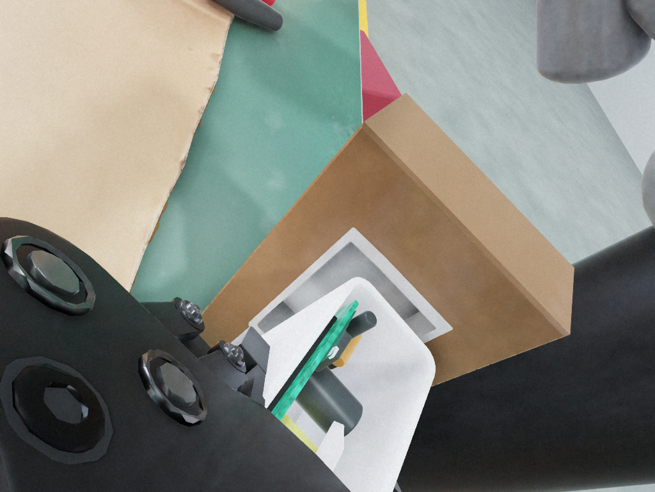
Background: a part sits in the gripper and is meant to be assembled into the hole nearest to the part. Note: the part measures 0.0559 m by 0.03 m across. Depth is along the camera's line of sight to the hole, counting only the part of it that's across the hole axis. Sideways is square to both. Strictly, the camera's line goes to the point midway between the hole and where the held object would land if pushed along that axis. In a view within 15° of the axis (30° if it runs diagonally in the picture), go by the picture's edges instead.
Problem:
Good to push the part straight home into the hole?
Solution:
Not yet. Twist the part 4° anticlockwise, as seen from its back end. Shift the part 3.2 mm to the left. Then slide it straight in.
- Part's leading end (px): (329, 349)
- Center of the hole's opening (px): (332, 326)
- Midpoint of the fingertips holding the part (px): (295, 410)
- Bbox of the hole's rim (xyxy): [255, 240, 437, 387]
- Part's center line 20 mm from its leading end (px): (293, 404)
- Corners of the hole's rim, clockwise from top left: (255, 324), (351, 240), (437, 328), (319, 387)
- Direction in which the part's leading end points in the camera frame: [0.45, -0.49, 0.75]
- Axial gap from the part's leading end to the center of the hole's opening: 7.3 mm
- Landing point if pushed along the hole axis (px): (341, 332)
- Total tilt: 1°
